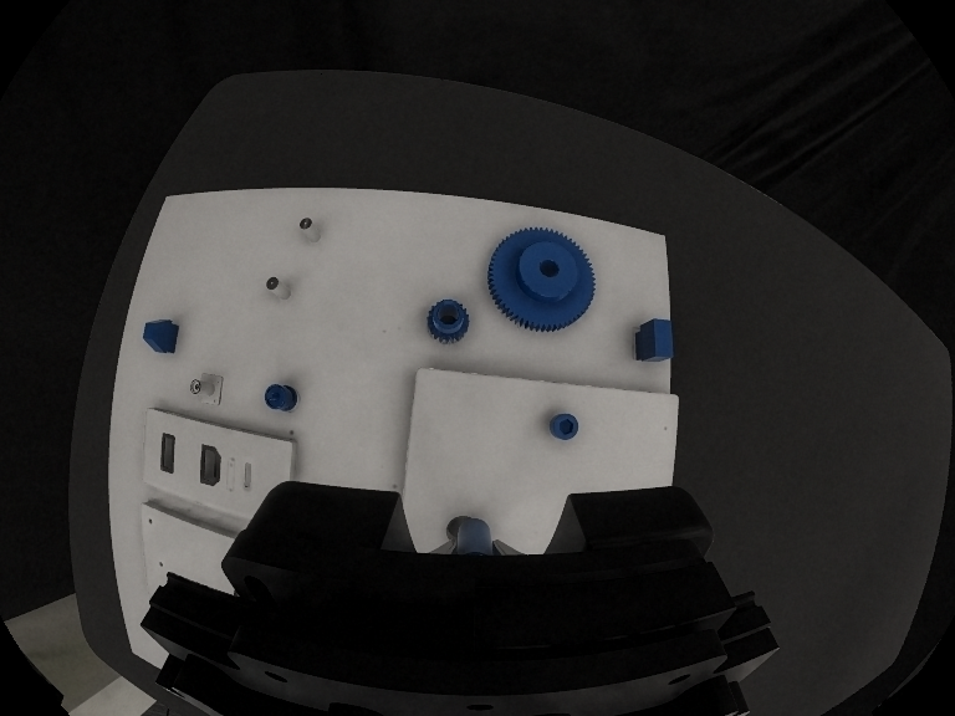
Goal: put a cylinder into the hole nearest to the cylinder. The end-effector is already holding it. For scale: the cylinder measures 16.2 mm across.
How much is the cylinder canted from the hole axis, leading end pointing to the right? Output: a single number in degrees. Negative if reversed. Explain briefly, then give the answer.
Leading end at [474, 532]
30 mm back along its center line: [474, 553]
If it were straight, that would be at [479, 552]
The difference has a component of 4.7 px to the left
At about 2.33 px/mm, that's 4.7 / 2.33 = 2.0 mm
Its tail end leans asin(2.0 / 30) = 4° that way, so its leading end points to the right
Answer: +4
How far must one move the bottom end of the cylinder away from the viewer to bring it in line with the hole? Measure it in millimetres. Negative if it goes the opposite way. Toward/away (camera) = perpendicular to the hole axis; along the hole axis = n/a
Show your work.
Leading end at [474, 532], hole at [462, 531]
Gap along the axis ≈ 2.0 mm
Pushed straight in, it lands at [474, 531]
Its miss has a component of 2.3 px away from the viewer
Scale that way ≈ 1.81 px/mm
Offset = 2.3 / 1.81 = 1.3 mm
Answer: -1.3
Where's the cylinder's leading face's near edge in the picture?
[471, 518]
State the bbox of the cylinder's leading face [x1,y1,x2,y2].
[458, 517, 490, 547]
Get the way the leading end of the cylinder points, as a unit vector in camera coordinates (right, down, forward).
[-0.01, 0.16, 0.99]
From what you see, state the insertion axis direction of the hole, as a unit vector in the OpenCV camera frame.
[-0.08, 0.16, 0.98]
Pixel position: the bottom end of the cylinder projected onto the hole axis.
[463, 532]
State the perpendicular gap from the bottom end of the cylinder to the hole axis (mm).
5.7
